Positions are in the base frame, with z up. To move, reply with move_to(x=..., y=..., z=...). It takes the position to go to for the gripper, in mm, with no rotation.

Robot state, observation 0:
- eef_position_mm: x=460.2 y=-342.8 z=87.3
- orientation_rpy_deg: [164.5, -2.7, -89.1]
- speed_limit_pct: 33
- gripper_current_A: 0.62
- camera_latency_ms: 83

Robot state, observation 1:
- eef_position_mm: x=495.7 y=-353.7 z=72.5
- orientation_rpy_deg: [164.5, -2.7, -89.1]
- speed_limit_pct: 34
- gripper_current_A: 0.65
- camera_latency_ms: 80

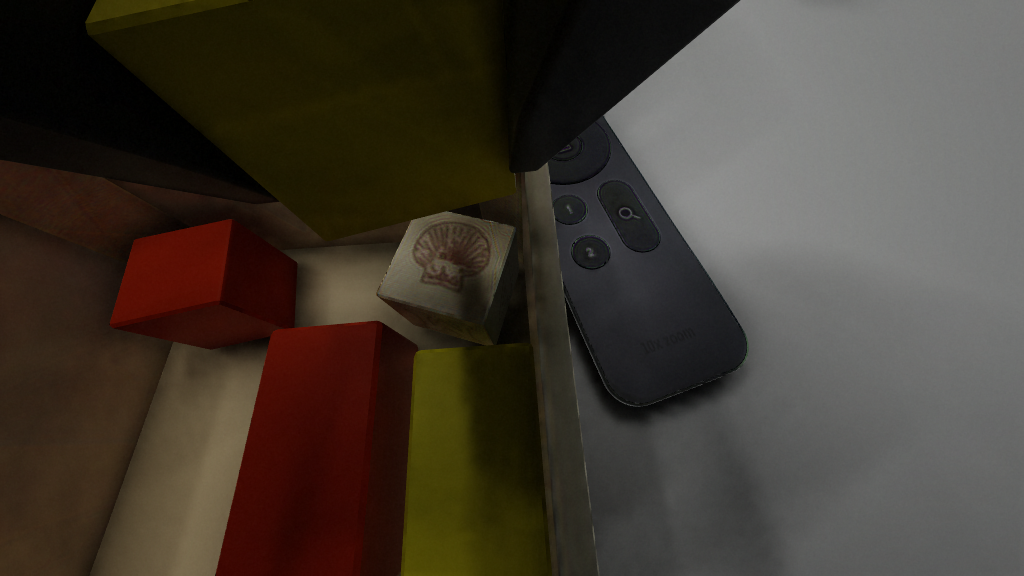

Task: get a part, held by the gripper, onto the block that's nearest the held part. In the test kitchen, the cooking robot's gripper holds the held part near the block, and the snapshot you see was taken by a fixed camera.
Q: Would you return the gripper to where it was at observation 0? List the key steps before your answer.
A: Now at x=495.7 y=-353.7 z=72.5
Move by x=-35.5 y=10.9 z=14.8
x: 495.7 - 35.5 = 460.2
y: -353.7 + 10.9 = -342.8
z: 72.5 + 14.8 = 87.3
=> move_to(x=460.2, y=-342.8, z=87.3)

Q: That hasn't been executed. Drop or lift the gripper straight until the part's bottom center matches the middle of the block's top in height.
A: move_to(x=495.7, y=-353.7, z=38.8)

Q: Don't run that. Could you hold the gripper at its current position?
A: move_to(x=495.7, y=-353.7, z=72.5)
